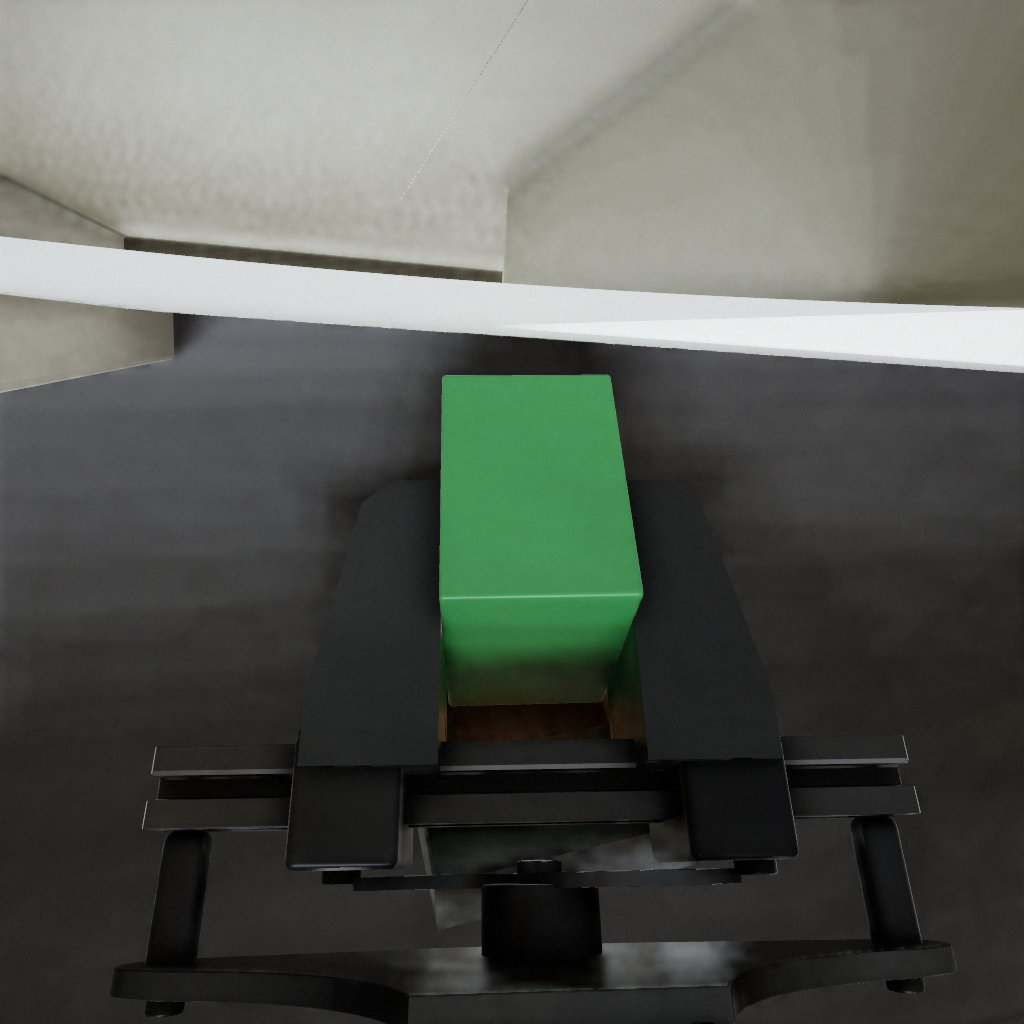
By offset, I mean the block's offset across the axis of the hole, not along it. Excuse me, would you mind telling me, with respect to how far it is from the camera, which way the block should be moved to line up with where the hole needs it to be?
Nearer the camera

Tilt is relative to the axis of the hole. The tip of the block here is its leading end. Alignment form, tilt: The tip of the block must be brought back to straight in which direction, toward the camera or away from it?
The tip must be brought back 8° toward the camera.

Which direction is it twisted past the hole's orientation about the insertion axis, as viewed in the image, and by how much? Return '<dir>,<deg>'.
clockwise,11

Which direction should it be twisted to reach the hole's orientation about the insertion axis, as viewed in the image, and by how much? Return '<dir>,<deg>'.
counterclockwise,11

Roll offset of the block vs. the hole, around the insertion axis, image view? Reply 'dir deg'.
cw 11
